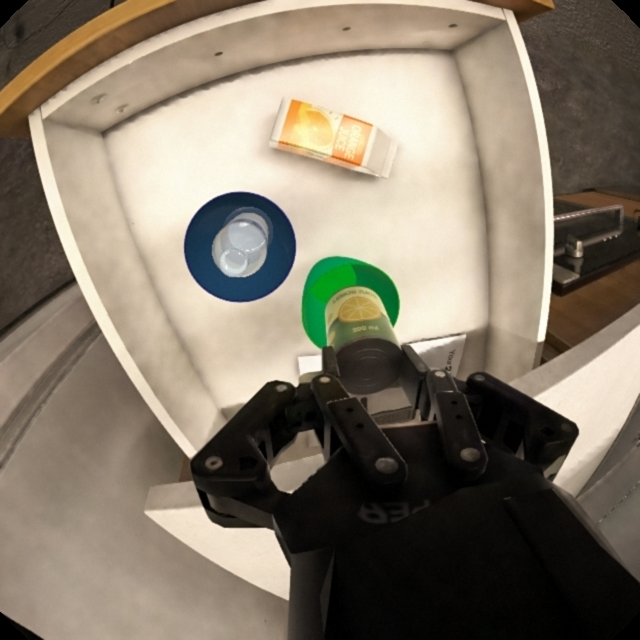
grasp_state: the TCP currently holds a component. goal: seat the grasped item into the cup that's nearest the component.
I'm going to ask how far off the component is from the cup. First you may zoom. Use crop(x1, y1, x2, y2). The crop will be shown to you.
crop(260, 240, 440, 420)
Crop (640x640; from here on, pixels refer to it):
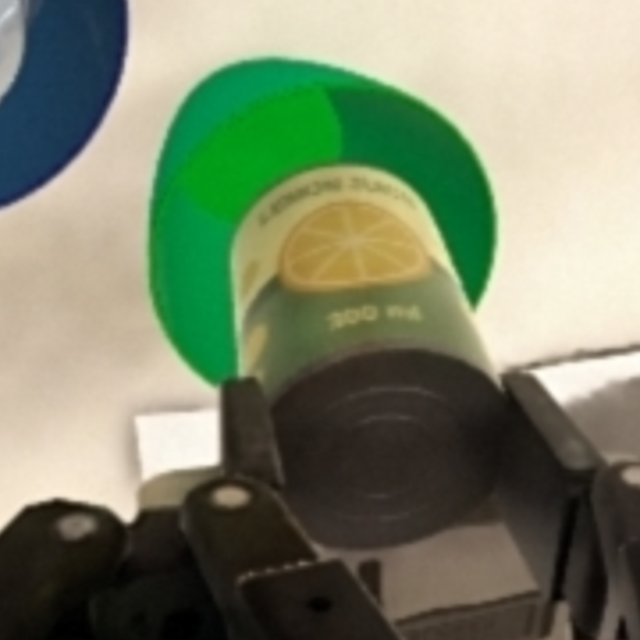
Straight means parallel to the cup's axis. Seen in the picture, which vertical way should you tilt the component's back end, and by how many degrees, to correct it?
Up, 7°
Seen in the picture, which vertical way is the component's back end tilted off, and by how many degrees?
Down, 7°
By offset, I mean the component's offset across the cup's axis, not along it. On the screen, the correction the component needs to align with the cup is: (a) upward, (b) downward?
(b) downward
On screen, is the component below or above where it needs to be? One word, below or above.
above
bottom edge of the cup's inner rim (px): (322, 408)
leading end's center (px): (334, 253)
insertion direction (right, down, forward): [-0.15, -0.42, 0.89]
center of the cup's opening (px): (330, 258)
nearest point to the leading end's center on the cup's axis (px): (341, 276)
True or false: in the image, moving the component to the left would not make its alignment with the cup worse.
False
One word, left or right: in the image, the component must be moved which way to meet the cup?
right
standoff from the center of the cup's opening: 8.9 mm
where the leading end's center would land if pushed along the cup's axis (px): (323, 236)
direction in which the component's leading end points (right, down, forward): [-0.03, -0.54, 0.84]
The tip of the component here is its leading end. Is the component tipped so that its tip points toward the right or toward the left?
Its tip points toward the right.
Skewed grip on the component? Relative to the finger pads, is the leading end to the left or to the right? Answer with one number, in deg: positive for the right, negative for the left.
0
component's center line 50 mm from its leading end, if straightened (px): (411, 375)
